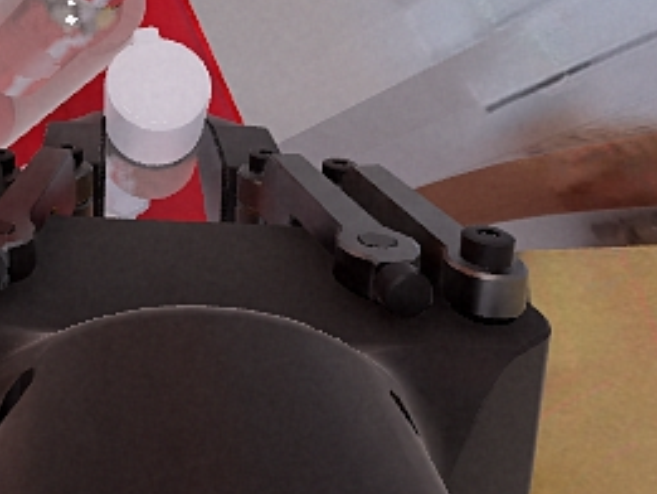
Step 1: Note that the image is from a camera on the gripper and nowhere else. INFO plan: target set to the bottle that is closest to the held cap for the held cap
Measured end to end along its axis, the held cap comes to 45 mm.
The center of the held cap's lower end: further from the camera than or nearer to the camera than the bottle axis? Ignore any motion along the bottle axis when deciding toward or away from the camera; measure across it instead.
further
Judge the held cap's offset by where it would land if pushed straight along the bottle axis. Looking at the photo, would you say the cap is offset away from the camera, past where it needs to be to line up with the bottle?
Yes
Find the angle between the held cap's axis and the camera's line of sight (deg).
21
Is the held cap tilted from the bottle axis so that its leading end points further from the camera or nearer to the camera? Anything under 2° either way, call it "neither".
further
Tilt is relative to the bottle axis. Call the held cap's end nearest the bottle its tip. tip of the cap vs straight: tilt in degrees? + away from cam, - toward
+23°
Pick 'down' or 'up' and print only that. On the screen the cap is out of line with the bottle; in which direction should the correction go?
down
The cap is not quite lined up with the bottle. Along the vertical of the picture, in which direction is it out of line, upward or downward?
Upward
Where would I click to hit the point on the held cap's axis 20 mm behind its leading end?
(152, 126)
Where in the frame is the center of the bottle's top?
(121, 183)
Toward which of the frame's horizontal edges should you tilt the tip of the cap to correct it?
Toward the top edge
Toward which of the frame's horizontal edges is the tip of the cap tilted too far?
Toward the bottom edge
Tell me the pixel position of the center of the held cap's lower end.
(148, 155)
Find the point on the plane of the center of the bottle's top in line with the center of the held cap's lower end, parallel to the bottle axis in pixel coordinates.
(131, 165)
